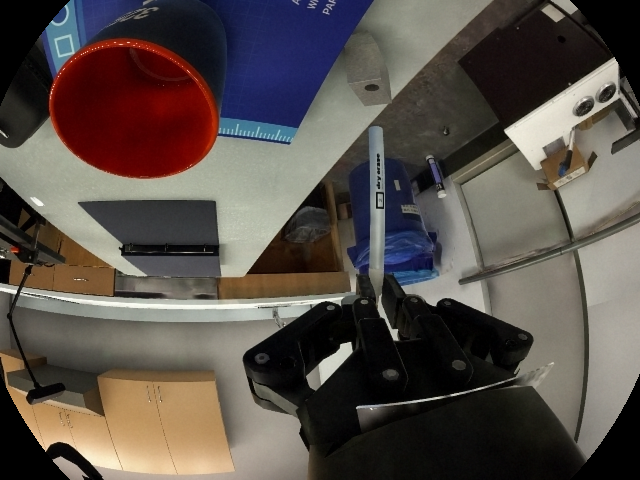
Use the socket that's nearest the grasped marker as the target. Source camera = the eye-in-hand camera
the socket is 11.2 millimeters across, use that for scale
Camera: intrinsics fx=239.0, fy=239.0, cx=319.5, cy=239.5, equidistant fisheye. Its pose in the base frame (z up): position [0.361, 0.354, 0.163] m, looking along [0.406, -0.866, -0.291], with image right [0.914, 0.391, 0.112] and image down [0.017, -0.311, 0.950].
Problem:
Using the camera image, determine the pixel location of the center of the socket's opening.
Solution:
(371, 87)
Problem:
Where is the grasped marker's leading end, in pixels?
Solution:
(375, 128)
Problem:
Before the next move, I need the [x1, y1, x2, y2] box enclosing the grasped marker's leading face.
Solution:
[368, 125, 382, 131]
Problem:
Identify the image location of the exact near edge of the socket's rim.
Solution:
(371, 84)
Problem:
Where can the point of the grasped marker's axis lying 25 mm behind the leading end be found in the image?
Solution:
(376, 160)
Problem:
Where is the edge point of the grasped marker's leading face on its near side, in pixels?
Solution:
(375, 125)
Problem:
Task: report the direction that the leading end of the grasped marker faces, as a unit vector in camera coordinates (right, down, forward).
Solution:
[0.01, -1.00, -0.05]
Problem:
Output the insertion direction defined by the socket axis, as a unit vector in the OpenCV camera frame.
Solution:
[-0.02, -0.99, -0.12]
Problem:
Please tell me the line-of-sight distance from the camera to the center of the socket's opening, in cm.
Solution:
19.2 cm
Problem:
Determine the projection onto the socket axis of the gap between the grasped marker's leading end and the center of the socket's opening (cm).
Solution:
3.37
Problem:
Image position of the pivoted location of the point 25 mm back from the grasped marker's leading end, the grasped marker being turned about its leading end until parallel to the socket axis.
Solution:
(377, 161)
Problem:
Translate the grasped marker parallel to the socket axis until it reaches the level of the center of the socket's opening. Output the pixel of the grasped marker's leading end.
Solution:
(372, 88)
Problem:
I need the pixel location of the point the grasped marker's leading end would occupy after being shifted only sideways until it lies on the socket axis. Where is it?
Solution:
(375, 127)
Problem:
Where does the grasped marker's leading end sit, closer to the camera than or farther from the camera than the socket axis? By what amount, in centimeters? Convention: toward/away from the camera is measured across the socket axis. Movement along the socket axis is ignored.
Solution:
0.16 cm farther
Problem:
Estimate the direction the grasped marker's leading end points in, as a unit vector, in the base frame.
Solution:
[-0.03, 0.36, -0.93]
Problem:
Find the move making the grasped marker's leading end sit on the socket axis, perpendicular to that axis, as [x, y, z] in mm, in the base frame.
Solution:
[-1.2, 0.9, 0.5]
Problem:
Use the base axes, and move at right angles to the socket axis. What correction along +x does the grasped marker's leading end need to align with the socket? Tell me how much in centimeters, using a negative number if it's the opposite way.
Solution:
-0.12
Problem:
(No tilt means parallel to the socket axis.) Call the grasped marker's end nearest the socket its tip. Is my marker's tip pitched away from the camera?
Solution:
Yes.
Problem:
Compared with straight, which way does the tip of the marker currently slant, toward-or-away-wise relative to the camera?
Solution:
Away from the camera
